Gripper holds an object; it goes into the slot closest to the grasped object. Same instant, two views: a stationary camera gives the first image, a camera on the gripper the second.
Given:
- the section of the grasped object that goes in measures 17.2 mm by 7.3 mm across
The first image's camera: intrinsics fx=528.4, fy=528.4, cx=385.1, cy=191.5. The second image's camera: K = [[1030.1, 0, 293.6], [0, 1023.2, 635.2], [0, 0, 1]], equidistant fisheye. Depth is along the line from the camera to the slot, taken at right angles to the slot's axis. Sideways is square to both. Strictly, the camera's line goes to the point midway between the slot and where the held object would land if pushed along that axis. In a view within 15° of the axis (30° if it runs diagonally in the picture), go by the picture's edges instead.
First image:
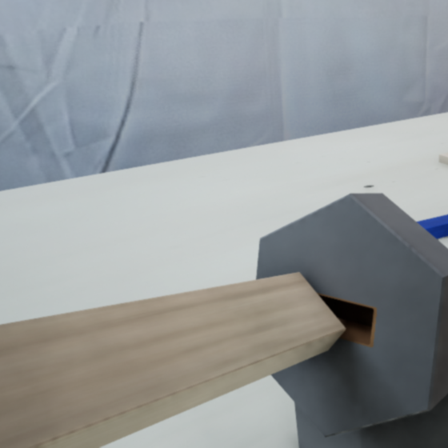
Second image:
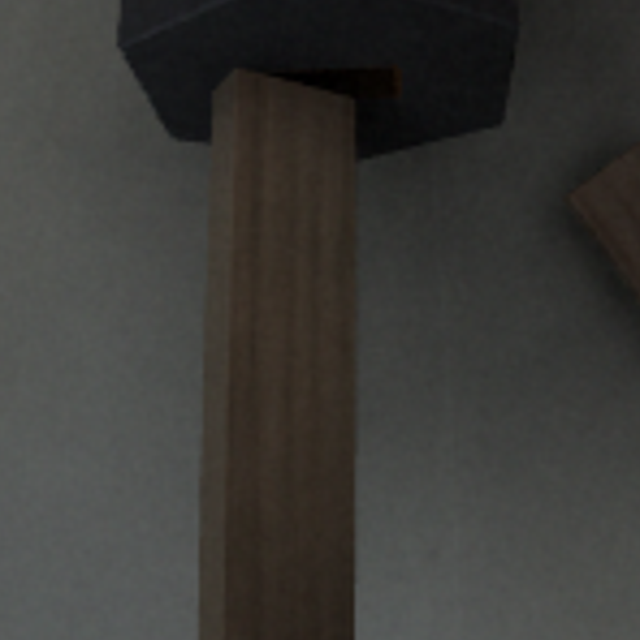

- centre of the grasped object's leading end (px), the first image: (313, 310)
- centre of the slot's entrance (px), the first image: (336, 317)
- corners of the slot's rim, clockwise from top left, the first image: (305, 291), (373, 308), (369, 345), (301, 325)
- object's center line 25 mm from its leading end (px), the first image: (233, 334)
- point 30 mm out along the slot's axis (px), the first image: (241, 355)
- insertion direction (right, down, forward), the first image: [0.45, 0.00, 0.89]
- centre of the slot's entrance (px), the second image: (325, 84)
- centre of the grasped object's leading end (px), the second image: (285, 93)
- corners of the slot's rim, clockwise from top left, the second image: (252, 74), (394, 67), (396, 96), (261, 102)
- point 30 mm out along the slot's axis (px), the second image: (328, 297)
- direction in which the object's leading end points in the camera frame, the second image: [0.01, -1.00, -0.01]
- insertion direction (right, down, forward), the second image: [0.00, -1.00, -0.04]
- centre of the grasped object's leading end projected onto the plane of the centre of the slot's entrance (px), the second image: (284, 84)
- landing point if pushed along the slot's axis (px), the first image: (317, 309)

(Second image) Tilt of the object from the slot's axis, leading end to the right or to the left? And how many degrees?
1 deg right

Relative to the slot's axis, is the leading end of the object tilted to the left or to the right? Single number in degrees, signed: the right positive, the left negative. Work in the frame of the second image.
1

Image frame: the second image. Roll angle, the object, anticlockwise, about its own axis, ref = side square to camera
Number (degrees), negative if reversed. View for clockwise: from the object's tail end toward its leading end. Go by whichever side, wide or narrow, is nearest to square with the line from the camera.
-27

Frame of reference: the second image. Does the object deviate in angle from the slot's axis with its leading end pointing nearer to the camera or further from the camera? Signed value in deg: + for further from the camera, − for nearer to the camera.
1

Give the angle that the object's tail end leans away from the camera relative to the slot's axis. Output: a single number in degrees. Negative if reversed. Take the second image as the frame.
-1

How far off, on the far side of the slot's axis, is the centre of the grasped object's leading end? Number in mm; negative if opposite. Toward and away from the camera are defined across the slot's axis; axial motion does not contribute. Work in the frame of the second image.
0

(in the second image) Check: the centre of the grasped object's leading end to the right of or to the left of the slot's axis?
left

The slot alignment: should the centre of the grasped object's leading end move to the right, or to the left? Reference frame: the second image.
right

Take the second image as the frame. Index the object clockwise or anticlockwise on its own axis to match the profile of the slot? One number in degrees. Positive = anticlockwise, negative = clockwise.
35

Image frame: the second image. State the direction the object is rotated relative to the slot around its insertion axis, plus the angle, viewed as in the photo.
clockwise, 35°
